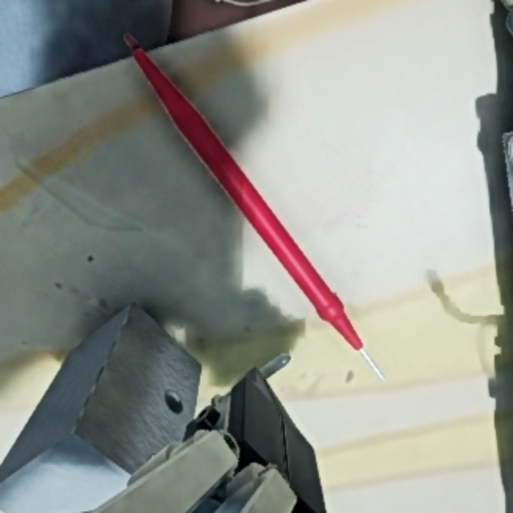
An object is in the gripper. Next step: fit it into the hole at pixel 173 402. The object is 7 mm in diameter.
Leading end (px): (215, 407)
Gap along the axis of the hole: 8.4 mm
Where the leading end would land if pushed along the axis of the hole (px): (197, 420)

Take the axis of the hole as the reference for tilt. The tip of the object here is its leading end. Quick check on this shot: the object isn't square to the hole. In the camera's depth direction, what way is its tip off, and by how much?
Away from the camera, 4°

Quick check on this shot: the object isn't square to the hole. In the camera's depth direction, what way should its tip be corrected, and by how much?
Toward the camera, 4°

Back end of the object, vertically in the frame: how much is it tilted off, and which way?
2°, up

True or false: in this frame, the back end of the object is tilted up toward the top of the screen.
True

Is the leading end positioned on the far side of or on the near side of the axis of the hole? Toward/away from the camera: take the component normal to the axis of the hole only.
Far side

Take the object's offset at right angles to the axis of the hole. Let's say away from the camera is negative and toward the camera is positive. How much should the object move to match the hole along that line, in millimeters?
+6.5 mm
